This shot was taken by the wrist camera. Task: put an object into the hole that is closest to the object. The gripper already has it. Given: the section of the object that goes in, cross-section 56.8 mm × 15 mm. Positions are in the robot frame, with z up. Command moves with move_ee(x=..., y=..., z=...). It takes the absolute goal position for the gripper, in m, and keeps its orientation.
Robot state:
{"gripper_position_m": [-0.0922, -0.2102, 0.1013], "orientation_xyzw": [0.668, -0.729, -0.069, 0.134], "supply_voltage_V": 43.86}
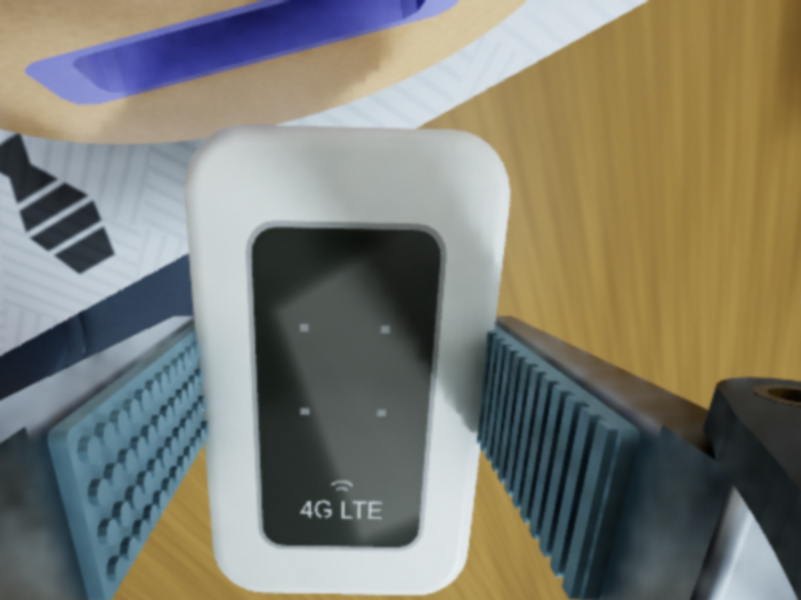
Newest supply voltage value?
43.86 V

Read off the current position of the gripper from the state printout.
[-0.0922, -0.2102, 0.1013]
